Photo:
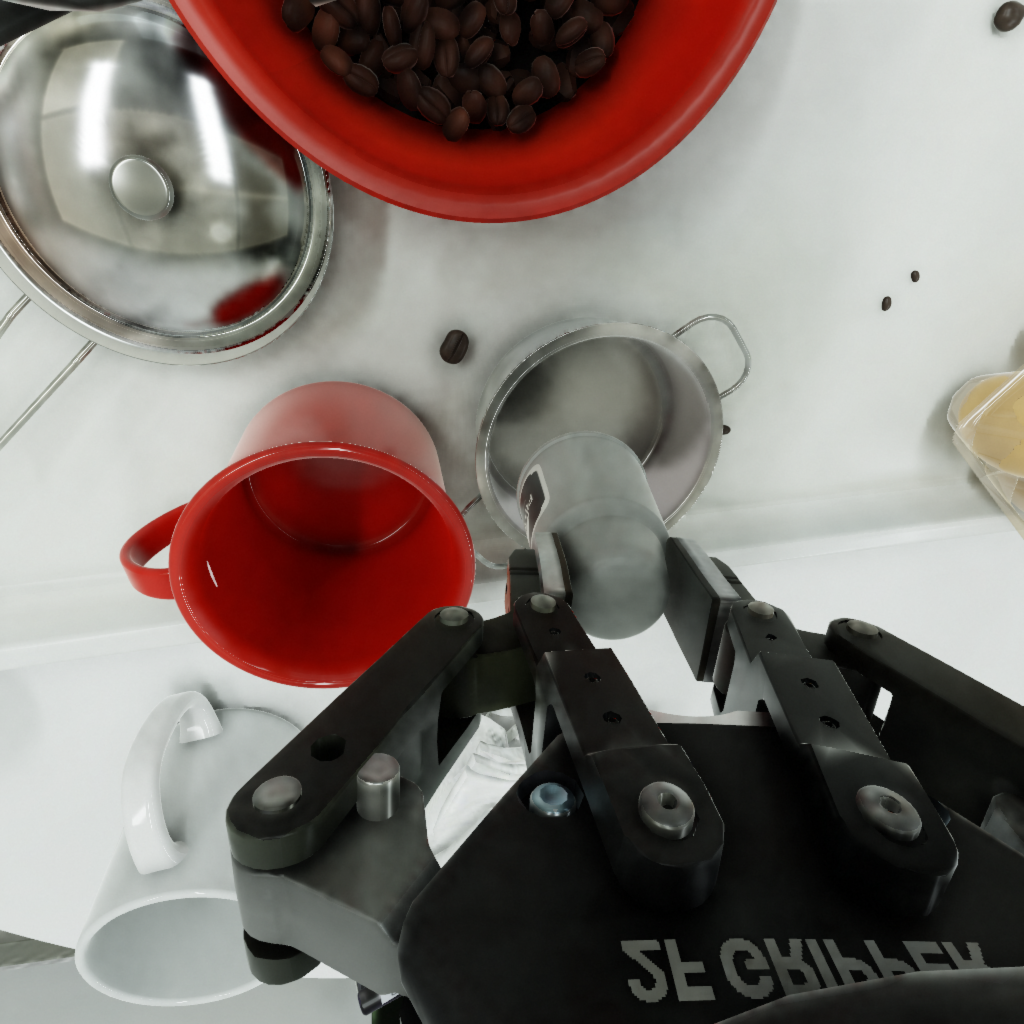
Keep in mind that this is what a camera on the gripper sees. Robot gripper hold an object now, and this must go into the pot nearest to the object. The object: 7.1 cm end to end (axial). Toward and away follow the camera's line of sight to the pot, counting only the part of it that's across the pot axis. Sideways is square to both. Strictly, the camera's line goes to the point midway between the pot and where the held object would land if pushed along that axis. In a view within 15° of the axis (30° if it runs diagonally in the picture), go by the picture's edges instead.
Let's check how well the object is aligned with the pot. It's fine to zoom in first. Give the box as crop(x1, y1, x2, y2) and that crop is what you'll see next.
crop(270, 130, 860, 720)
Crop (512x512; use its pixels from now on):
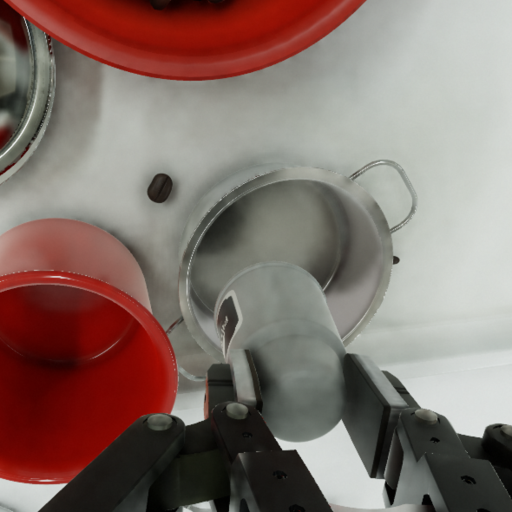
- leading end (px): [270, 314]
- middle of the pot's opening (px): [288, 281]
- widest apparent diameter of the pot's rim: 208 px
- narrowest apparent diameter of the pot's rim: 176 px
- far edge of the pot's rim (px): [334, 347]
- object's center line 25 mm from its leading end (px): [279, 341]
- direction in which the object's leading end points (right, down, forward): [-0.03, -0.42, 0.91]
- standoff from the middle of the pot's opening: 17 mm
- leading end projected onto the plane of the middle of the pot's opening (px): [259, 297]
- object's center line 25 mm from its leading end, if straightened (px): [289, 344]
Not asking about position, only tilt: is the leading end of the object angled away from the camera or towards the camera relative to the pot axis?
away
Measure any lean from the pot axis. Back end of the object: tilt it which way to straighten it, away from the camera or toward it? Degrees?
Away from the camera, 8.8°
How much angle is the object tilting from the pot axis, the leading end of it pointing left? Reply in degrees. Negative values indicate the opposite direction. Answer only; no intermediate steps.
-5.2
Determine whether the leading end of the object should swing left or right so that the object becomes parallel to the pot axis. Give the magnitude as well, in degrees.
5.2° left
